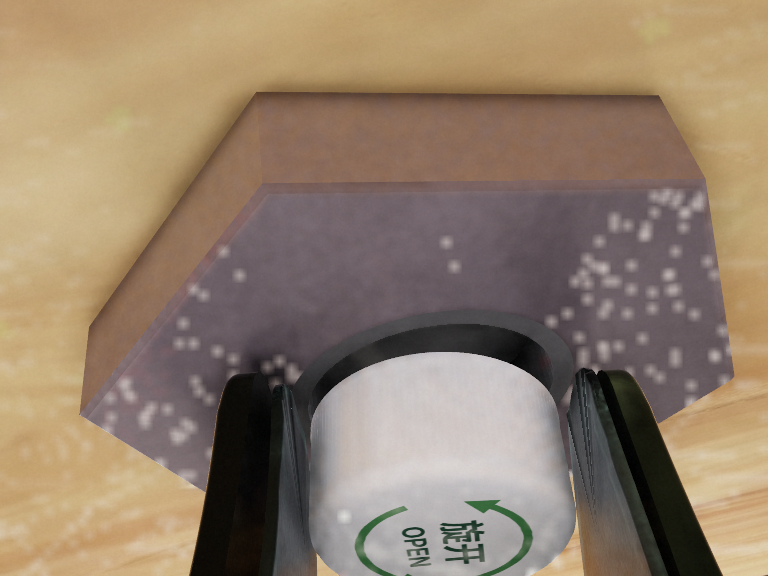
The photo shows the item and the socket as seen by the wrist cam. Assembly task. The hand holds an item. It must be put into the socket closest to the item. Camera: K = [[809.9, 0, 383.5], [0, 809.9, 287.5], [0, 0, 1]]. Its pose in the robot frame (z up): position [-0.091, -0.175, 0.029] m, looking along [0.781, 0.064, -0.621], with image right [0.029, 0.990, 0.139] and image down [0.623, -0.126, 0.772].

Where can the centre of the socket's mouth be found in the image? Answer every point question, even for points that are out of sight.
(431, 398)
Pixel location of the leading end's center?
(434, 430)
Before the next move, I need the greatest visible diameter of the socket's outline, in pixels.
247 px
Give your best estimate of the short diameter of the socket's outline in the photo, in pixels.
127 px
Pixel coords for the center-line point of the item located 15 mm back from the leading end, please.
(443, 543)
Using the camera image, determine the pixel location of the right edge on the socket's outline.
(553, 374)
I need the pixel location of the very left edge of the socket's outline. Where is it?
(311, 422)
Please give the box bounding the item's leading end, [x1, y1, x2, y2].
[310, 350, 557, 494]
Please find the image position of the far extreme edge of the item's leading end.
(445, 493)
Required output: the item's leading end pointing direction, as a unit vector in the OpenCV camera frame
[-0.03, -0.71, 0.70]
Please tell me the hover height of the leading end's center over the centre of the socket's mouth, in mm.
5 mm
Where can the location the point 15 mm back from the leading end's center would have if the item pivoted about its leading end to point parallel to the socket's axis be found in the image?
(457, 548)
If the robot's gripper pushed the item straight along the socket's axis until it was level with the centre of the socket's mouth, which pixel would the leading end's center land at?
(427, 398)
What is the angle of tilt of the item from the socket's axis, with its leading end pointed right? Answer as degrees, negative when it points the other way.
6
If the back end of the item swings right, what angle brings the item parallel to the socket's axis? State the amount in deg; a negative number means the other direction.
6
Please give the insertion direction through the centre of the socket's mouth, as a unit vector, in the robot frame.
[0.00, 0.00, -1.00]
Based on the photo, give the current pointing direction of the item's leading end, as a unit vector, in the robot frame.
[0.11, 0.11, -0.99]
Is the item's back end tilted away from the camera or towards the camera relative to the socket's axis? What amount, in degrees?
towards, 7 degrees
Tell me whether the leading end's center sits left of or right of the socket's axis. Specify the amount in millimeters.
left, 1 mm
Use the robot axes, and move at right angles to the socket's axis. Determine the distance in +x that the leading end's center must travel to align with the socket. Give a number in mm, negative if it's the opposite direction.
0
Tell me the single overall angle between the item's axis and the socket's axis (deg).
9 degrees
